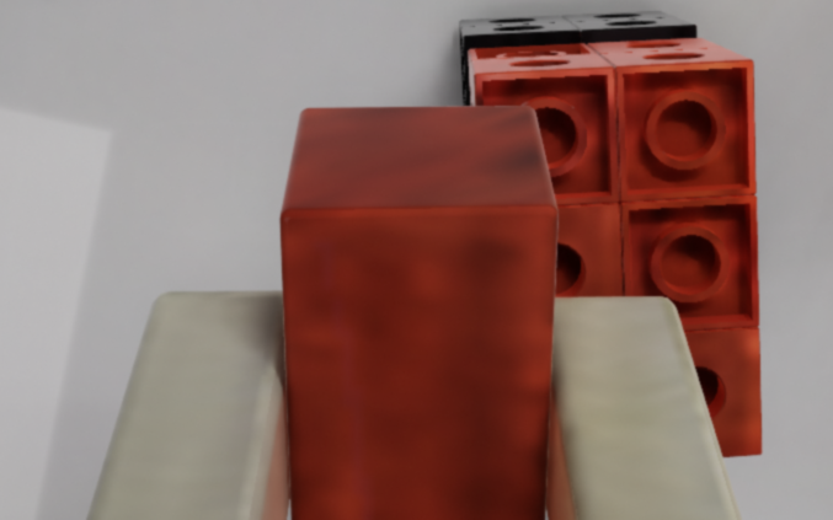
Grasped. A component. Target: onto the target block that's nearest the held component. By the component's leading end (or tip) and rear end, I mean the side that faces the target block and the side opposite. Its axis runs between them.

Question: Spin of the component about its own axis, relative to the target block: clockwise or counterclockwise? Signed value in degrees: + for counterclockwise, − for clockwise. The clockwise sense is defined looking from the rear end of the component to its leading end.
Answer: -3

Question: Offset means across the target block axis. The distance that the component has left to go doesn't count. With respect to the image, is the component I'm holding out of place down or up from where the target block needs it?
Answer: down

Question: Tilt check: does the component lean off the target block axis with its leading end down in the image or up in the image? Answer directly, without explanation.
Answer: Up

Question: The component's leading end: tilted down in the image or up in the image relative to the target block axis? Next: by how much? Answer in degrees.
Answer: Up, 14°

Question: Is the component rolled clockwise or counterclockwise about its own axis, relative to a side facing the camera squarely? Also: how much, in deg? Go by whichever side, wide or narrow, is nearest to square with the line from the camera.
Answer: Clockwise, 1°
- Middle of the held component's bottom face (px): (417, 323)
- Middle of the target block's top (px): (622, 270)
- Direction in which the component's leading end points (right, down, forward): [-0.09, -0.38, 0.92]
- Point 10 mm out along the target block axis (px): (632, 288)
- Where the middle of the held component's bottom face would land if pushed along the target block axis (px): (419, 293)
